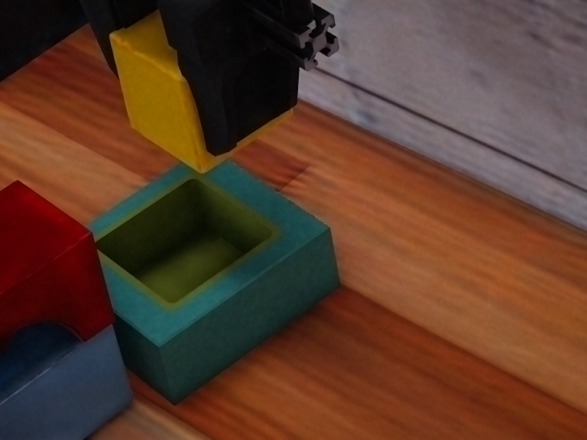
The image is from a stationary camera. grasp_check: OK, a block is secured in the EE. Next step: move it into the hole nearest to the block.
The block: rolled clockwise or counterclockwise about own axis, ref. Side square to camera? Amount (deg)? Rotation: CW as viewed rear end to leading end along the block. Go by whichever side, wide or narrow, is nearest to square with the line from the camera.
Counterclockwise, 32°

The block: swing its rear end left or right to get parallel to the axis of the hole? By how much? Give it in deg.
0°

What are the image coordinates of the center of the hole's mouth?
(182, 238)

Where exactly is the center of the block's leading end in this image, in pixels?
(212, 121)

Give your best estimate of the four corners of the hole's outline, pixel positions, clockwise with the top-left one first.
(91, 244), (193, 176), (275, 233), (171, 305)

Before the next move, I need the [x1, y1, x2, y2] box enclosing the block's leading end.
[128, 68, 296, 177]

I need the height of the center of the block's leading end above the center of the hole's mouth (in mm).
34.8 mm

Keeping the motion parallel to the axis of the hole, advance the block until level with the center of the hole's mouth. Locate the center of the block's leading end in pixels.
(235, 226)

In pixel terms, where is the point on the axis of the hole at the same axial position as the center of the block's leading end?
(157, 134)
